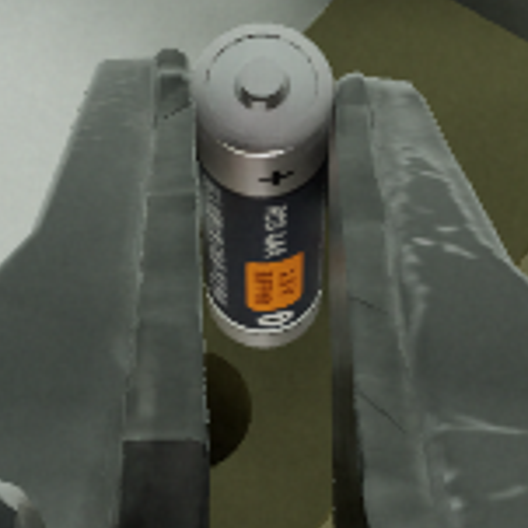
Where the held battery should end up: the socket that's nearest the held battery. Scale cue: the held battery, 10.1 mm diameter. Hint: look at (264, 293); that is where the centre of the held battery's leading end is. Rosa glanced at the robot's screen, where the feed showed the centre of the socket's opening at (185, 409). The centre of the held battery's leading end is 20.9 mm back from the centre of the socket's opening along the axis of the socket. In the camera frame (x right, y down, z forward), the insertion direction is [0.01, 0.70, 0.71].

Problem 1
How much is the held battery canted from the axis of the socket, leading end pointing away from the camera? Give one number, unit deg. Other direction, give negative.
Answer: 11
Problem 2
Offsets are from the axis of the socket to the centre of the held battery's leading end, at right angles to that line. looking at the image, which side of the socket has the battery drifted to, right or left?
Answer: right
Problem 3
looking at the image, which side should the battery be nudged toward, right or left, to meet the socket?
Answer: left
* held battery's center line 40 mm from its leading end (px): (261, 100)
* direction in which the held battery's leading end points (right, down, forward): [-0.01, 0.56, 0.83]
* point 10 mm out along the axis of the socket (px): (179, 357)
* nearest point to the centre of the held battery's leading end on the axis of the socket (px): (173, 296)
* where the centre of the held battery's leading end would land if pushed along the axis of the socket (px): (268, 406)
